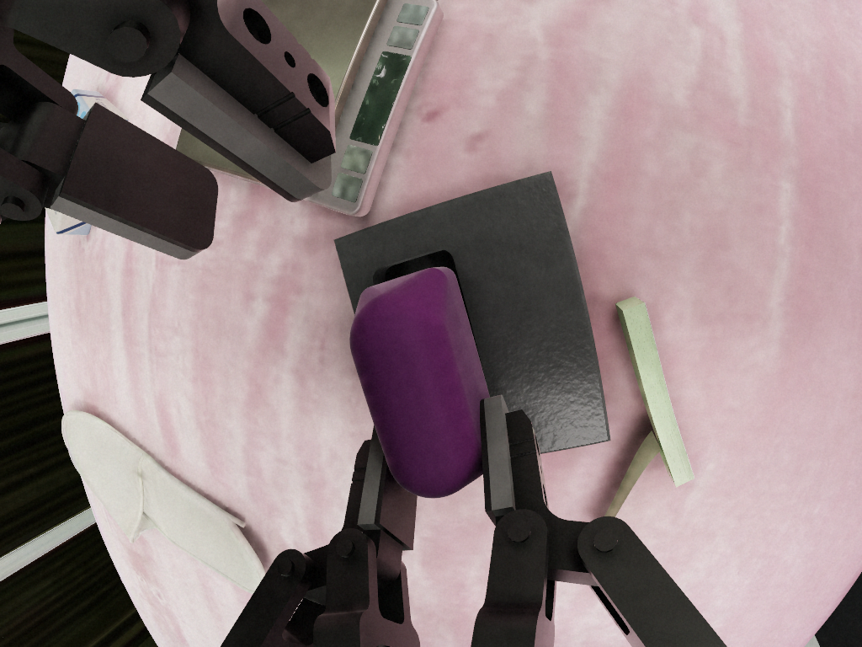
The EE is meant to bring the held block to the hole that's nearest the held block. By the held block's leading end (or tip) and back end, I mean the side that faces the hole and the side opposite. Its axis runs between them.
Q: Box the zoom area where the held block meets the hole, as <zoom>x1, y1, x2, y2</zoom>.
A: <zoom>270, 170, 680, 580</zoom>
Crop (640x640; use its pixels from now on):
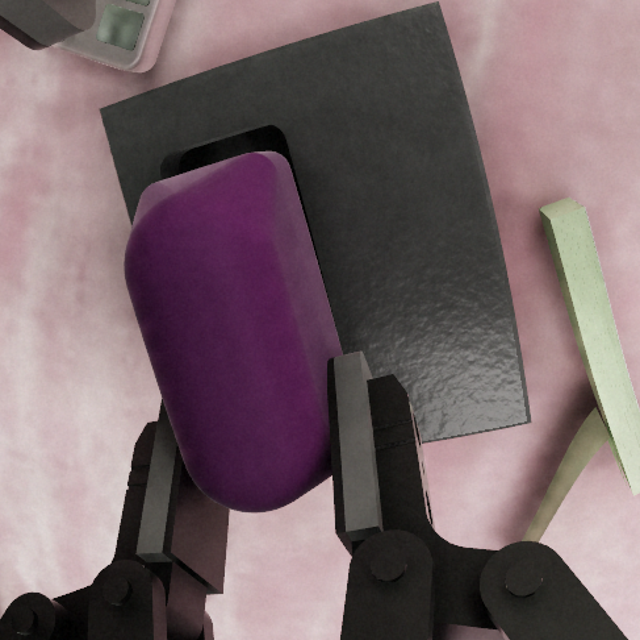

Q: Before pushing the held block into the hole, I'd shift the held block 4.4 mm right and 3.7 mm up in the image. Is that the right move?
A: Not yet. That move goes the wrong way. Tilt the held block's back end 3° left, pivoting on its leading end. Shift the held block 4.4 mm left and 3.7 mm up in the image. Then slide it straight in.
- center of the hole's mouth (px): (255, 282)
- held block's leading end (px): (265, 309)
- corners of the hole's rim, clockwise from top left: (155, 156), (280, 118), (355, 406), (233, 423)
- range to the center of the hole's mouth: 14.3 cm
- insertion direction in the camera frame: [0.28, -0.18, 0.94]
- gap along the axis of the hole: 8.1 mm
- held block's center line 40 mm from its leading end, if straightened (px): (199, 380)
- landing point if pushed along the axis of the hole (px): (274, 299)
